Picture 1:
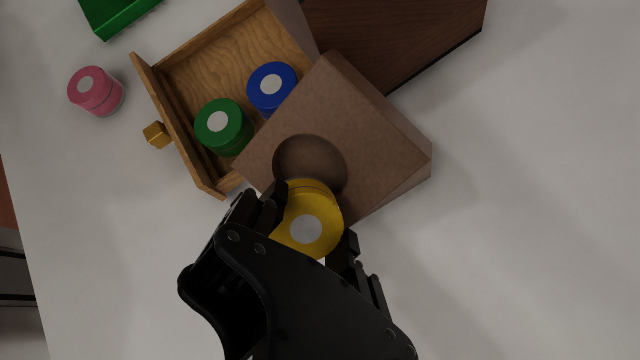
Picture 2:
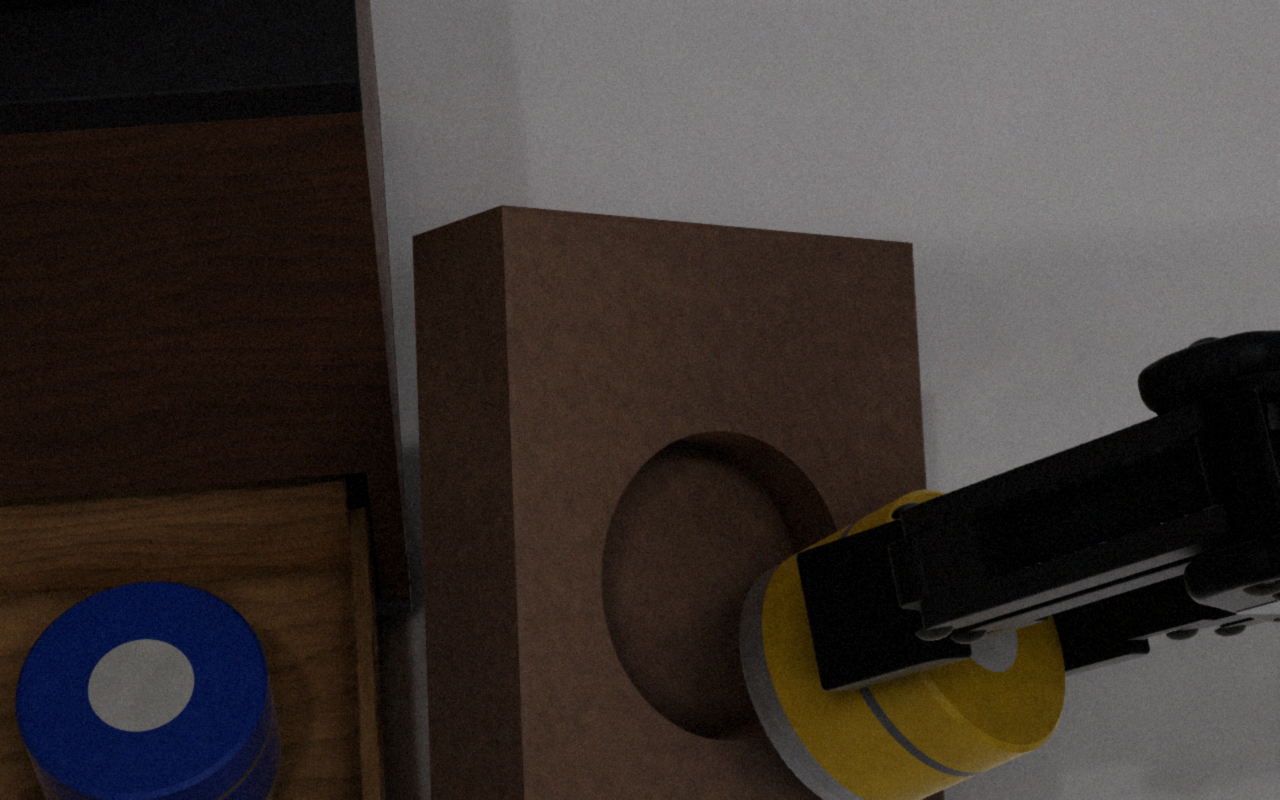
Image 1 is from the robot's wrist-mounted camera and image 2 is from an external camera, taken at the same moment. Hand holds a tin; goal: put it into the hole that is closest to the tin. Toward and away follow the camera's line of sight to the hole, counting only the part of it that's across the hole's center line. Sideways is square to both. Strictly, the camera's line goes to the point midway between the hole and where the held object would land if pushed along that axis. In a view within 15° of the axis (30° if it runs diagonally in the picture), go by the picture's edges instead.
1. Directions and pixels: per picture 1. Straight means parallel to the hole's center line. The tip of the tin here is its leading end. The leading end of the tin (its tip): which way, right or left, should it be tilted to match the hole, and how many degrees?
Right, 15°
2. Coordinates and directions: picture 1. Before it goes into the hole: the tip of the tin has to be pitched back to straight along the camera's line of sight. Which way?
Toward the lens
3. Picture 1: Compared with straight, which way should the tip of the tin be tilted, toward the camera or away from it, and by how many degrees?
Toward the camera, 18°
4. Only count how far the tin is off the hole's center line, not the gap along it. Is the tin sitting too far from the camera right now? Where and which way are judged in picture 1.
Yes
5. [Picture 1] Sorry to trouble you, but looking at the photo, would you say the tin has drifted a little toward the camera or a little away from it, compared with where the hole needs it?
away
